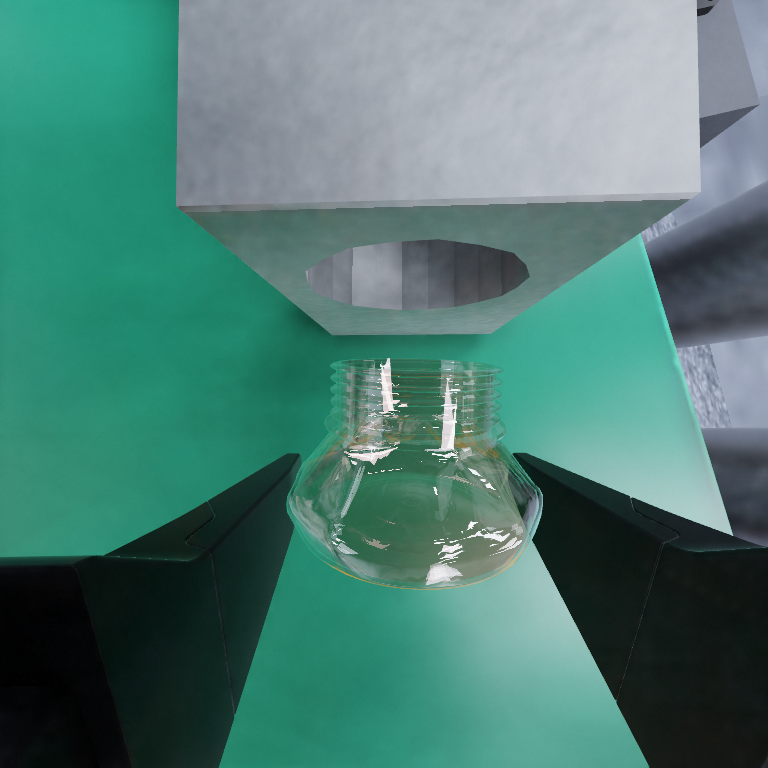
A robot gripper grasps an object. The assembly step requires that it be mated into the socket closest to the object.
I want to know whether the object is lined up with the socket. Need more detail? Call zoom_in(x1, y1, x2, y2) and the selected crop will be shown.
zoom_in(230, 130, 670, 570)
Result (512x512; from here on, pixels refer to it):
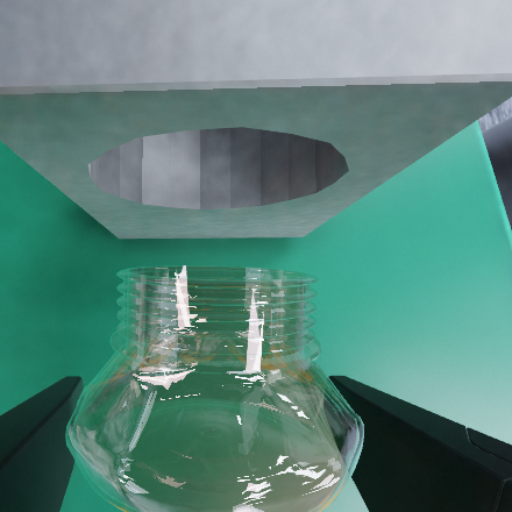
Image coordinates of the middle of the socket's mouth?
(214, 180)
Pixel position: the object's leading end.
(215, 271)
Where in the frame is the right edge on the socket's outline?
(343, 177)
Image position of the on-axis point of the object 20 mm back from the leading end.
(213, 358)
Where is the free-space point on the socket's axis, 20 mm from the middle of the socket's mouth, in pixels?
(214, 269)
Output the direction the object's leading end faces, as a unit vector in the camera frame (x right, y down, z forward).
[0.02, -0.99, -0.13]
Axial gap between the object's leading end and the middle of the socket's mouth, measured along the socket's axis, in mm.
20 mm
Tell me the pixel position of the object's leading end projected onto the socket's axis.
(214, 271)
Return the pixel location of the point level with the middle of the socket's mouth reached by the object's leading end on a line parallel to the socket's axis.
(215, 180)
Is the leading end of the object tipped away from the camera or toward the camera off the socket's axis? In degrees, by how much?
9 deg toward
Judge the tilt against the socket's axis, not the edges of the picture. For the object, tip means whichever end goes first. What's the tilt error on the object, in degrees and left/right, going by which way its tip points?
2° right
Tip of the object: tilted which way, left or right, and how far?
2° to the right
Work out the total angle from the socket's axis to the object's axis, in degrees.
9
